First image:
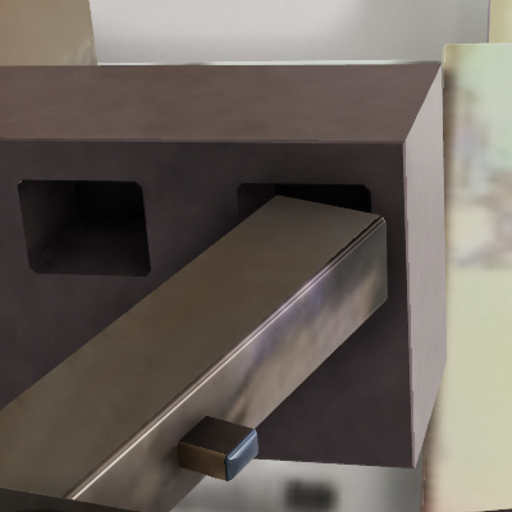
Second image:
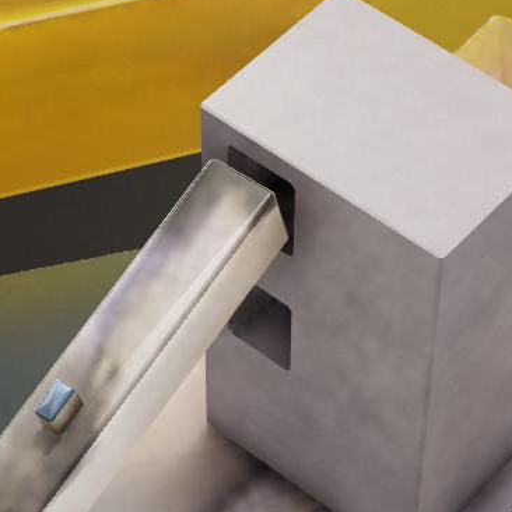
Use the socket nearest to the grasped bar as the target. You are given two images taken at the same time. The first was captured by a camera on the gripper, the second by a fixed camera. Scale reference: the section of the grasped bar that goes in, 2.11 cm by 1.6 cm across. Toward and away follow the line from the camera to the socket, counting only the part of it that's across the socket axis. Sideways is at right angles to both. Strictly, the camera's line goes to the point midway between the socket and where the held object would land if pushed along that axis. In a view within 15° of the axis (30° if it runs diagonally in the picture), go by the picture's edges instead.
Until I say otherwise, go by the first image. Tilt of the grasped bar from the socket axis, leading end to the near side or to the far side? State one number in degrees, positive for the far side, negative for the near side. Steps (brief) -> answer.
Leading end at (332, 246)
50 mm back along its center line: (165, 391)
If it were straight, that would be at (262, 385)
The difference has a component of 59.5 px to the far side
At about 6.07 px/mm, that's 59.5 / 6.07 = 9.8 mm
Its back end leans asin(9.8 / 50) = 11° that way, so its leading end points to the near side
=> -11

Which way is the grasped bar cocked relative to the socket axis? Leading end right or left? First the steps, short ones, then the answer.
Leading end at (332, 246)
50 mm back along its center line: (165, 391)
If it were straight, that would be at (262, 385)
The difference has a component of 82.9 px left
At about 7.15 px/mm, that's 82.9 / 7.15 = 11.6 mm
Its back end leans asin(11.6 / 50) = 13° that way, so its leading end points right
=> right

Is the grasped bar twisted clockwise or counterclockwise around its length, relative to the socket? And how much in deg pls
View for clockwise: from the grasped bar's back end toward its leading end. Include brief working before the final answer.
Across its leading end, its midline runs from (277, 234) to (389, 258)
Matched to the socket, that would run from (277, 237) to (389, 255)
So it's rolled about 2° clockwise
=> clockwise, 2°

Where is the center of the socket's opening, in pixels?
(305, 233)

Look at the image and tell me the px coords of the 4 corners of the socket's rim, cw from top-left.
(236, 182), (370, 184), (374, 283), (243, 279)

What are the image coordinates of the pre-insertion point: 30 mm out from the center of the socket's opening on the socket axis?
(264, 308)

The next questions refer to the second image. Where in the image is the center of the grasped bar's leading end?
(252, 196)

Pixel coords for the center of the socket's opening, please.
(260, 201)

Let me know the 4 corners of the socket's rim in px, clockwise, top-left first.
(227, 142), (295, 186), (293, 258), (227, 215)

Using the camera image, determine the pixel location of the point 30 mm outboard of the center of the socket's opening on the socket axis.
(161, 289)

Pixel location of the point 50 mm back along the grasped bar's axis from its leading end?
(103, 395)

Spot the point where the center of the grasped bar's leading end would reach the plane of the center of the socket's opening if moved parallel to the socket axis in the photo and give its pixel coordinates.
(263, 186)

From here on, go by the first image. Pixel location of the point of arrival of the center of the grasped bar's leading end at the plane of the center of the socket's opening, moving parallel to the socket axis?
(336, 238)

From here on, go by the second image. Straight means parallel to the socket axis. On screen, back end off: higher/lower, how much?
Lower, 11°

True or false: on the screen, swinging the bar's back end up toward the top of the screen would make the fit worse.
False

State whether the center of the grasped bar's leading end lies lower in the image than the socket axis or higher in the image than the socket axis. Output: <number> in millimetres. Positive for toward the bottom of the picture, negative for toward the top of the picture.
-1.9
